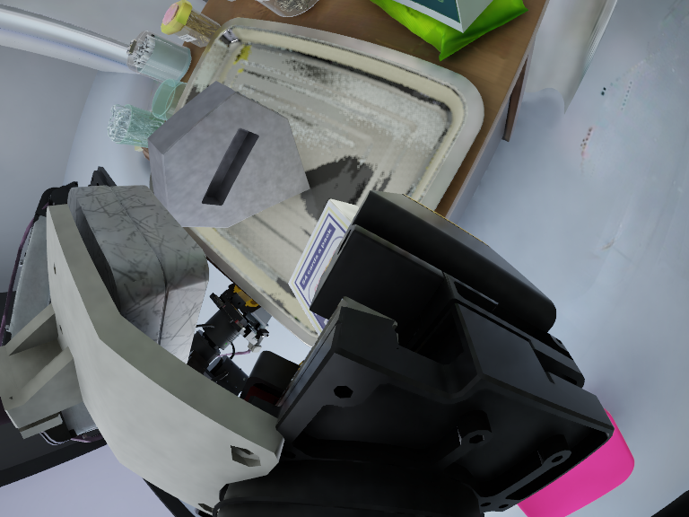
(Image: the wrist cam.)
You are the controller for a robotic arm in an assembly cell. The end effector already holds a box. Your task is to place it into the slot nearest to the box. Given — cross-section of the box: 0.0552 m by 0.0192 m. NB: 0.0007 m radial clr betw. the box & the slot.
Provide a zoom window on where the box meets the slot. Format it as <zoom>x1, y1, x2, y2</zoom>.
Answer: <zoom>190, 60, 490, 360</zoom>
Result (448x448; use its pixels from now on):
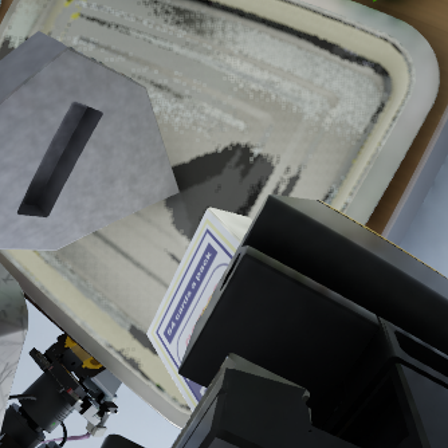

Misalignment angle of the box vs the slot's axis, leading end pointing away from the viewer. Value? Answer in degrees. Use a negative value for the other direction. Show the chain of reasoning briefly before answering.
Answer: If it were straight, the box would be seen about 68° from end-on
It's seen about 46° from end-on
Its back end leans 68 - 46 = 22° toward the viewer, so its leading end points away from the viewer
So: 22

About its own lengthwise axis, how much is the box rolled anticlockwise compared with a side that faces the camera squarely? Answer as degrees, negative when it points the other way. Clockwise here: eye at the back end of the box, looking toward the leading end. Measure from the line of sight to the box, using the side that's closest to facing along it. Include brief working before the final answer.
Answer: Across its leading end, its midline runs from [165, 335] to [228, 210]
Square to the camera, that would run from [134, 323] to [255, 230]
So it's rolled about 35° anticlockwise
So: 35

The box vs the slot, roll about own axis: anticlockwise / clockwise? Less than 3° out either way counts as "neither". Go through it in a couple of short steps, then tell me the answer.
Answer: Across its leading end, its midline runs from [165, 335] to [228, 210]
Matched to the slot, that would run from [156, 334] to [237, 214]
So it's rolled about 9° anticlockwise
So: anticlockwise
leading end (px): [194, 276]
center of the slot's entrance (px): [59, 162]
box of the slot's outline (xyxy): [15, 100, 104, 217]
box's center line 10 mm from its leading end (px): [207, 293]
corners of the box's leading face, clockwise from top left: [206, 205], [249, 216], [185, 335], [144, 334]
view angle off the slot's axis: 47°
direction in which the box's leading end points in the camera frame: [-0.49, -0.60, 0.64]
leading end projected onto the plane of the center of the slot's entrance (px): [58, 162]
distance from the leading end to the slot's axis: 0.2 mm
